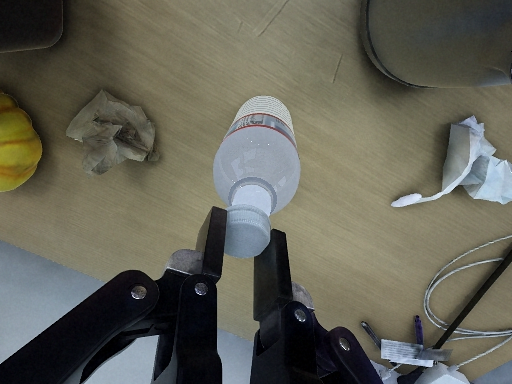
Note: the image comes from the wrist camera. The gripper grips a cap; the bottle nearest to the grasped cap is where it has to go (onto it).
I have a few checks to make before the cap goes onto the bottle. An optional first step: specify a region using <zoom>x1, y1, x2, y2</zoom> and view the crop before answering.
<zoom>190, 160, 290, 260</zoom>
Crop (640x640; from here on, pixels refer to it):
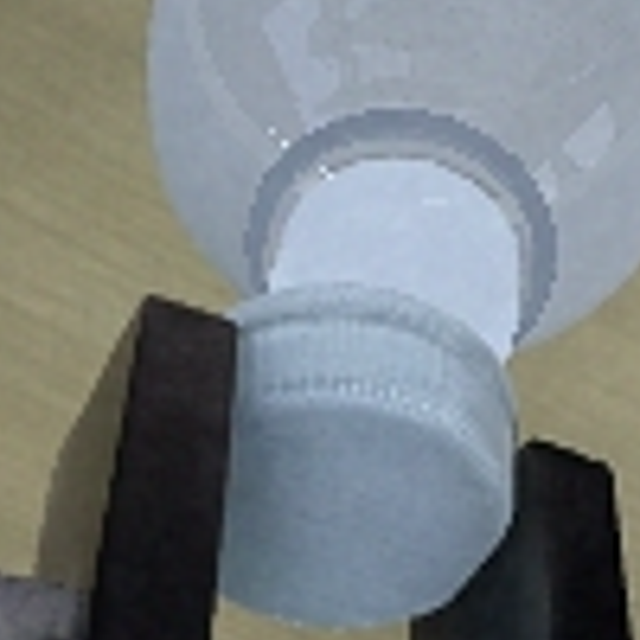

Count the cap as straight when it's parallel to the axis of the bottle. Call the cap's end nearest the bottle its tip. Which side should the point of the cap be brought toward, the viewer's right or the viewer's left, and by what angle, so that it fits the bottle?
The viewer's right, 5°

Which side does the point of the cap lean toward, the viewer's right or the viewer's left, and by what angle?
The viewer's left, 5°

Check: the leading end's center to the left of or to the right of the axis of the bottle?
left

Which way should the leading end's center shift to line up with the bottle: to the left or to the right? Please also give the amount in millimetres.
right, 2.9 mm

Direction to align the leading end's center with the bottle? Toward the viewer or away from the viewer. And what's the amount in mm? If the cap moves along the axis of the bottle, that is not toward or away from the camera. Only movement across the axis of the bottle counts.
away, 0.5 mm

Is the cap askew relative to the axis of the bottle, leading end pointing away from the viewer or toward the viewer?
toward

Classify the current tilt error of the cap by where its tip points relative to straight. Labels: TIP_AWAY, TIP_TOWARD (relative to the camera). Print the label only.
TIP_TOWARD

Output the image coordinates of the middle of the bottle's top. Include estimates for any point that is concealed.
(391, 317)

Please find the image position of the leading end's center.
(340, 412)

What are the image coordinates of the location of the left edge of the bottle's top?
(265, 297)

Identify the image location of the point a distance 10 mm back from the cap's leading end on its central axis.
(334, 508)

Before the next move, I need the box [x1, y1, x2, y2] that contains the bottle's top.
[265, 207, 516, 419]

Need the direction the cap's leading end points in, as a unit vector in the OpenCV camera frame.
[0.01, -0.63, 0.77]

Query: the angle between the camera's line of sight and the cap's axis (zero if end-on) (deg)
46°

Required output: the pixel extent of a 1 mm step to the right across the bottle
11.4

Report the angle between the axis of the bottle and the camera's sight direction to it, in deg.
33°

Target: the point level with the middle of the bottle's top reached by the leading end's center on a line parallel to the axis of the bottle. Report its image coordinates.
(359, 306)
